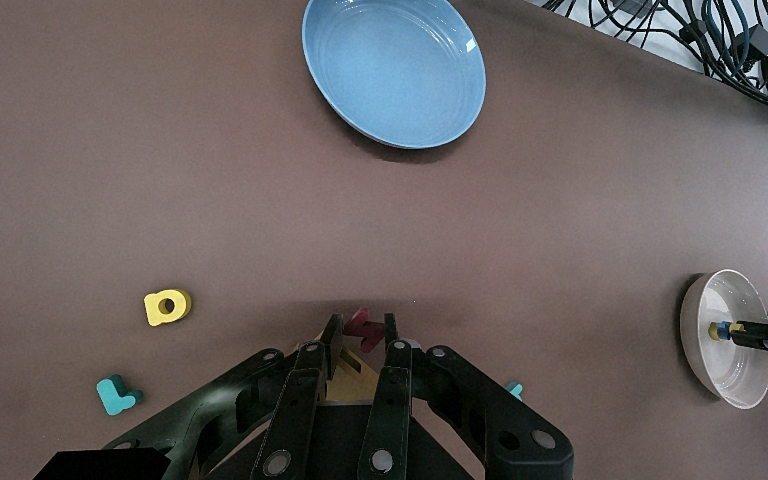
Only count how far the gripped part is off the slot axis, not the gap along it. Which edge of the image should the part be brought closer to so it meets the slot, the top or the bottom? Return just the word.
bottom
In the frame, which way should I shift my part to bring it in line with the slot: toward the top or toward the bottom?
bottom
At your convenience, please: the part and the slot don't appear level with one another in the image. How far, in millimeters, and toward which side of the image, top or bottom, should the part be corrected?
Toward the bottom, 5.2 mm
